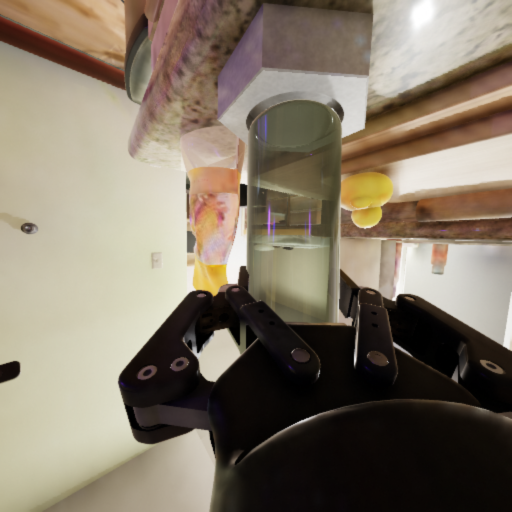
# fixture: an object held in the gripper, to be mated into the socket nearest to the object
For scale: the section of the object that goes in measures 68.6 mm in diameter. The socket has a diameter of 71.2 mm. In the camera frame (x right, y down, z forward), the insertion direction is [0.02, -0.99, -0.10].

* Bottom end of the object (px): (293, 128)
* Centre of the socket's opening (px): (292, 124)
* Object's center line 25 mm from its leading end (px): (292, 161)
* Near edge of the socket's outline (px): (294, 91)
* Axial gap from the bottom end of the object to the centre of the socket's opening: 3 mm
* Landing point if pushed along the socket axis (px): (293, 124)

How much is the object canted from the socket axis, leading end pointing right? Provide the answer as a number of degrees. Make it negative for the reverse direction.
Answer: -1

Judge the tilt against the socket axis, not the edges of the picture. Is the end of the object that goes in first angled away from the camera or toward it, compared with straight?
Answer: away
